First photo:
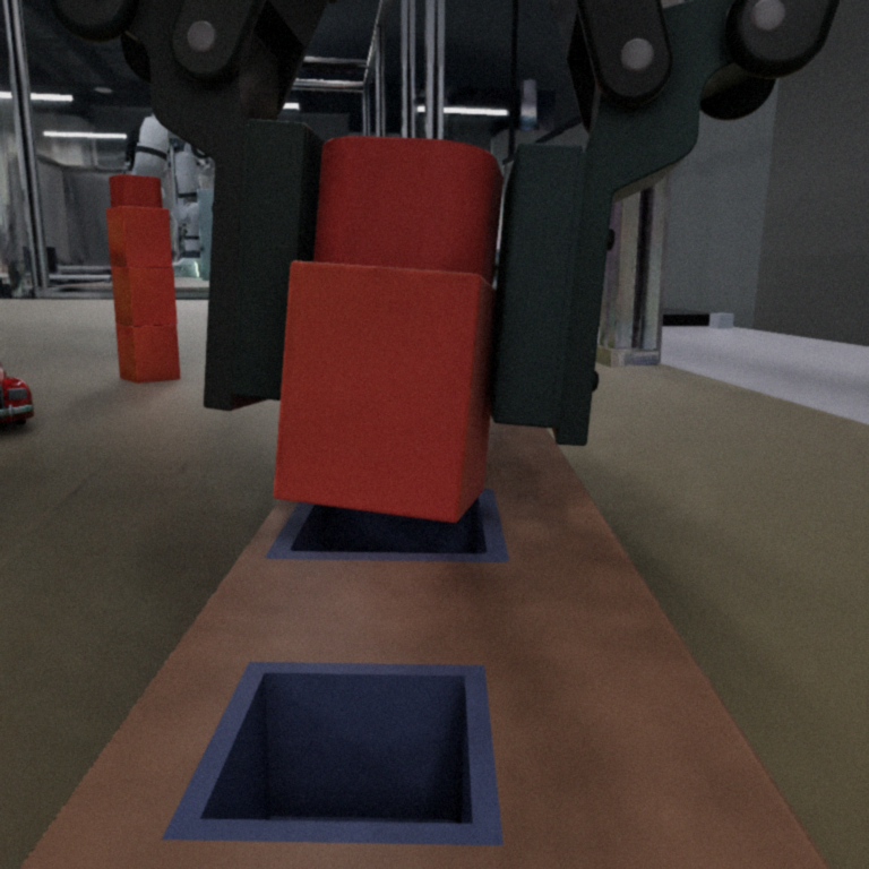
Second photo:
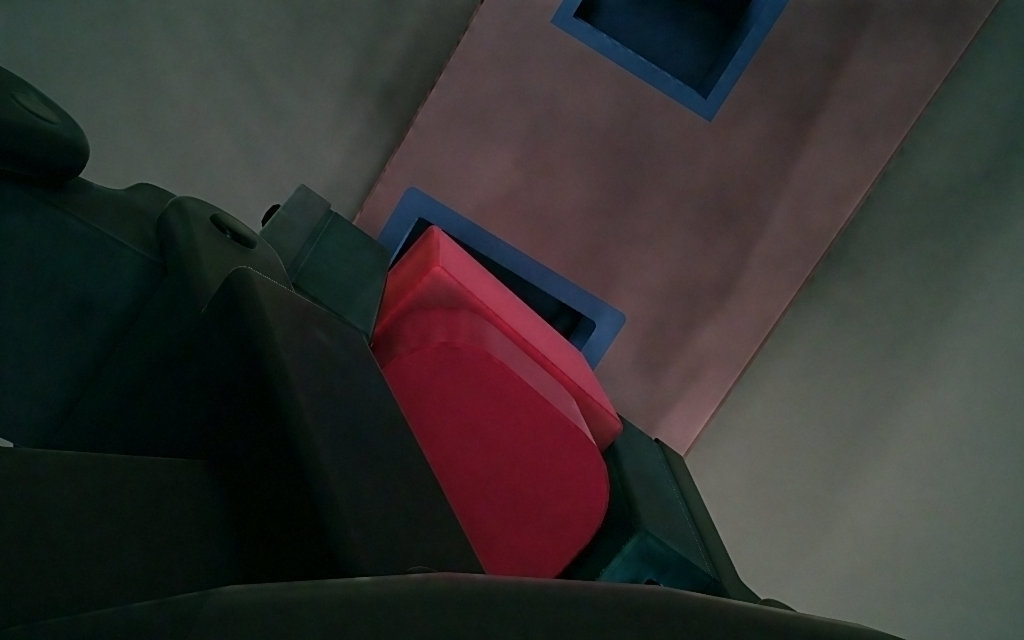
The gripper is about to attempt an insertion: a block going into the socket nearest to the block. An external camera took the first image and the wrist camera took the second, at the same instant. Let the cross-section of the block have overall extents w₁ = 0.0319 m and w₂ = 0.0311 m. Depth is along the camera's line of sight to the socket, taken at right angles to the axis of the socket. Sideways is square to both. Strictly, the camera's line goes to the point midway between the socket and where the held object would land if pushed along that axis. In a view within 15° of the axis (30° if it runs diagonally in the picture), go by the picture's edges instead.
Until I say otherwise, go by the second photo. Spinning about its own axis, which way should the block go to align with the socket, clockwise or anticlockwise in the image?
It should go anticlockwise.
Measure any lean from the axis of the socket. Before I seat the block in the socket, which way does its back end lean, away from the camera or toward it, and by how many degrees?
Toward the camera, by 6 degrees.
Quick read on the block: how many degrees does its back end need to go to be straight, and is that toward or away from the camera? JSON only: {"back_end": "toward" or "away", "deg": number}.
{"back_end": "away", "deg": 6}
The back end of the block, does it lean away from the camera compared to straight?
No
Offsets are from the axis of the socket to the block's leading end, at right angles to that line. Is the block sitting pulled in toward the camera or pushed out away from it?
Pushed out away from the camera, 0.7 mm.
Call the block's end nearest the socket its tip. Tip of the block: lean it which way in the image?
Right
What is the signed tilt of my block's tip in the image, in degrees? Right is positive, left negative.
-6°
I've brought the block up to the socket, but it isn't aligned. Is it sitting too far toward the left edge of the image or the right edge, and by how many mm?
The left edge, 1.4 mm
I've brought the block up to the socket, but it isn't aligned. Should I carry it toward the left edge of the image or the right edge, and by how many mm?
The right edge, 1.4 mm
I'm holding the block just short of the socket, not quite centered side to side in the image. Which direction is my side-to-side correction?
Rightward.
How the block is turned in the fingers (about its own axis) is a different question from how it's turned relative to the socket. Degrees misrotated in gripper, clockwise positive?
+5°
